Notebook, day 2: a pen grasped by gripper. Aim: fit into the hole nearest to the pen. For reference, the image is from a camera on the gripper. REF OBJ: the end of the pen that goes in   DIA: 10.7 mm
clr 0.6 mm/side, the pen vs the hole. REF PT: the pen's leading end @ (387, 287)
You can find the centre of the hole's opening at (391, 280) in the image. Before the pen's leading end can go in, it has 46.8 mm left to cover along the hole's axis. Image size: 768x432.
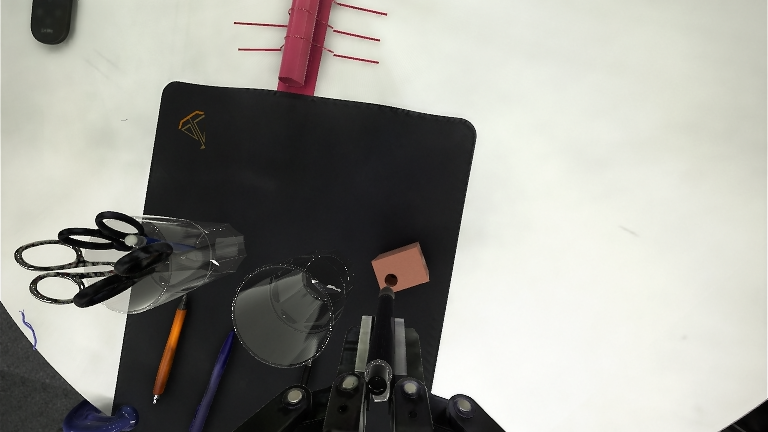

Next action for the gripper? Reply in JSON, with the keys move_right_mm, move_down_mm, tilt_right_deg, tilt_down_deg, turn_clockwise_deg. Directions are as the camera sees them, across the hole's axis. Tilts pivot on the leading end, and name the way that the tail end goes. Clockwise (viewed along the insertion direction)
{"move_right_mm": -2.3, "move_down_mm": 4.1, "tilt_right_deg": -5, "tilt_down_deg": -1, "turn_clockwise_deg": 0}
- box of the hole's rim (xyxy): [384, 273, 397, 286]
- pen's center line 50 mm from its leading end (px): (385, 308)
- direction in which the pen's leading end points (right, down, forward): [0.04, -0.02, 1.00]
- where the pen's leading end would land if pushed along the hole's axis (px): (393, 275)
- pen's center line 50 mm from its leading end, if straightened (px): (377, 306)
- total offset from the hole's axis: 4.7 mm
